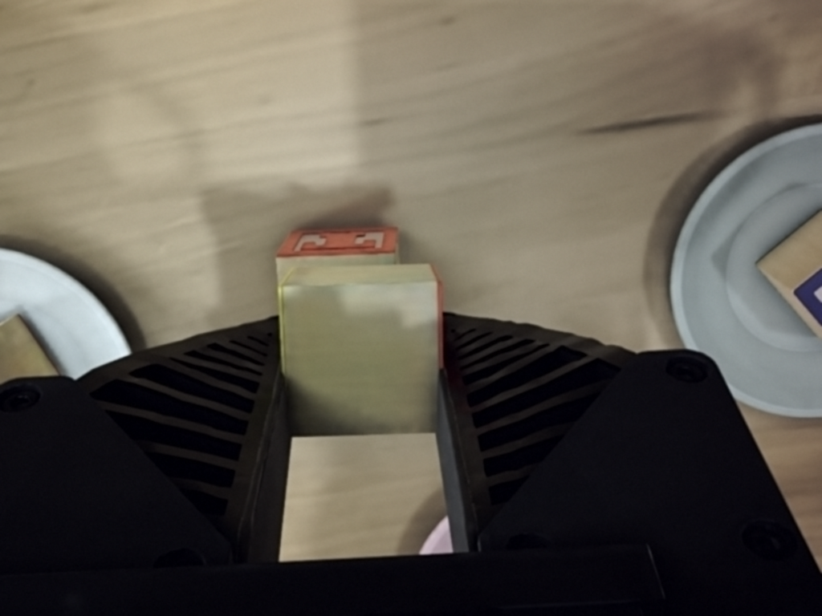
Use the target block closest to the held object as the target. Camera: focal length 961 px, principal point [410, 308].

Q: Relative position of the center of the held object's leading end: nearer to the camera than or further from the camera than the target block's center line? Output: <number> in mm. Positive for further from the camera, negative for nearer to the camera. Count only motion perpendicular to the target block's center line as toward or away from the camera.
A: -6

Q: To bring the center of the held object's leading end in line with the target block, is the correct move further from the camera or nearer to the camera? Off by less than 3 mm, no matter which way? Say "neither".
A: Further

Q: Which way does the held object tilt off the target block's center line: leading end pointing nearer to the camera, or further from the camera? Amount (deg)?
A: 7° further

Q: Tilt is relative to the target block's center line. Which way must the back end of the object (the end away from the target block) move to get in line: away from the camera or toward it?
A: Away from the camera

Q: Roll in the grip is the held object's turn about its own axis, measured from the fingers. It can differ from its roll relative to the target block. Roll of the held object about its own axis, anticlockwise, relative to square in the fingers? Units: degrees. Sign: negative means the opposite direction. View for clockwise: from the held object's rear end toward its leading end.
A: -1

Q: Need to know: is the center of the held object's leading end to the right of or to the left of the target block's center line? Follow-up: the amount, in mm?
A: 7 mm right
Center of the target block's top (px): [338, 311]
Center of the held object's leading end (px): [364, 332]
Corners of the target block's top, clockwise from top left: [274, 253], [395, 249], [400, 368], [284, 372]
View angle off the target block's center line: 17°
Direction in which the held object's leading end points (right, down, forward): [-0.03, -0.16, 0.99]
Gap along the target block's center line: 29 mm
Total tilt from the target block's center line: 7°
